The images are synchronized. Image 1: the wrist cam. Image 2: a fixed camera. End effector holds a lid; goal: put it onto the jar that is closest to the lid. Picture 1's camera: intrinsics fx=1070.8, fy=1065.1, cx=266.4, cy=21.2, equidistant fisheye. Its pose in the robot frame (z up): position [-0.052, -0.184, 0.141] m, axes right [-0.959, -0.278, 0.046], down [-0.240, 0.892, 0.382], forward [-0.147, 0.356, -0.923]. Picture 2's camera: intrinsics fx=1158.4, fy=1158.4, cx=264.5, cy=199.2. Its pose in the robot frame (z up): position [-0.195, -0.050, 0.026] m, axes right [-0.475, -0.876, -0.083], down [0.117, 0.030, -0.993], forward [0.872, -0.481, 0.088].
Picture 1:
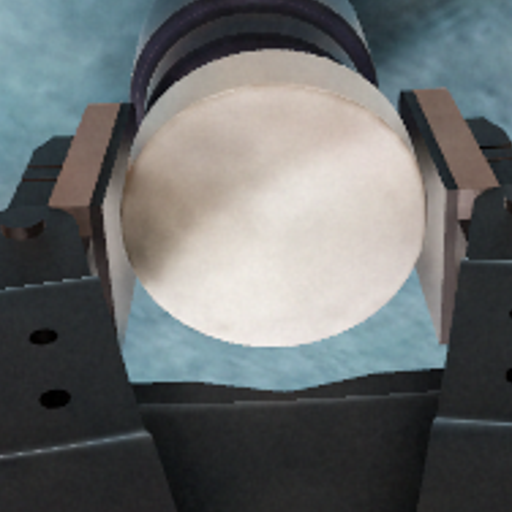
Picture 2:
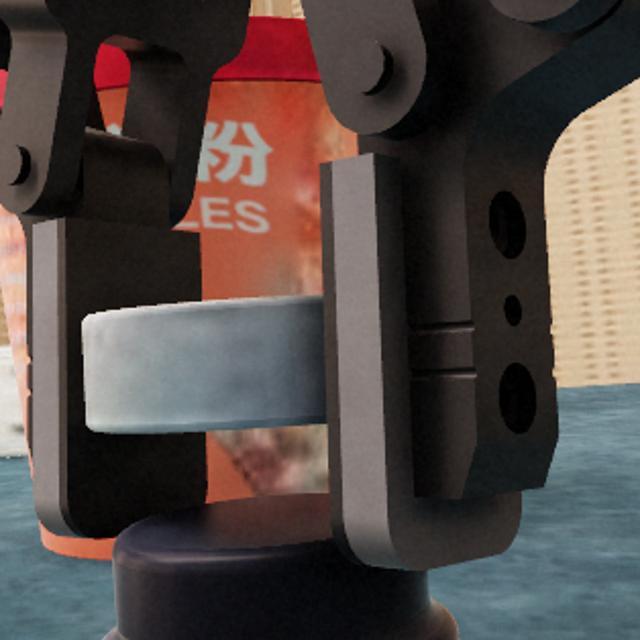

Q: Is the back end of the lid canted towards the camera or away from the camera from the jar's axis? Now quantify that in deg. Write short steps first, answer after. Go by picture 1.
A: If it were straight, the lid would be seen about 31° from end-on
It's seen about 28° from end-on
Its back end leans 31 - 28 = 3° towards the camera, so its leading end points away from the camera
Answer: towards, 3°
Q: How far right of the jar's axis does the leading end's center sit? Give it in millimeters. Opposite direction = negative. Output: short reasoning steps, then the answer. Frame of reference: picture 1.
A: Leading end at x=271, y=181, jar at x=257, y=143
Gap along the axis ≈ 11.1 mm
Pushed straight on, it lands at x=268, y=142
Its miss has a component of 10.4 px right
Scale that way ≈ 6.75 px/mm
Offset = 10.4 / 6.75 = 1.5 mm
Answer: 1.5
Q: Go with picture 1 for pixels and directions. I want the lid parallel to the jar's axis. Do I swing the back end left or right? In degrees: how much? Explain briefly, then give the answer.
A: Leading end at x=271, y=181
10 mm back along its center line: x=274, y=217
If it were straight, that would be at x=275, y=220
The difference has a component of 1.2 px left
At about 7.65 px/mm, that's 1.2 / 7.65 = 0.2 mm
Its back end leans asin(0.2 / 10) = 1° that way, so its leading end points right
Answer: right, 1°
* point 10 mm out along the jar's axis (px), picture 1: x=260, y=178
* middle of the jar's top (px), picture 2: x=266, y=518
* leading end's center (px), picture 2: x=268, y=417
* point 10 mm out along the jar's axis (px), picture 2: x=258, y=427
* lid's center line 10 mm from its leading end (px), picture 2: x=262, y=327
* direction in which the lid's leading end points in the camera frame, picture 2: [0.06, 0.99, -0.13]
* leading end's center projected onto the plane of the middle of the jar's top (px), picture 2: x=276, y=518
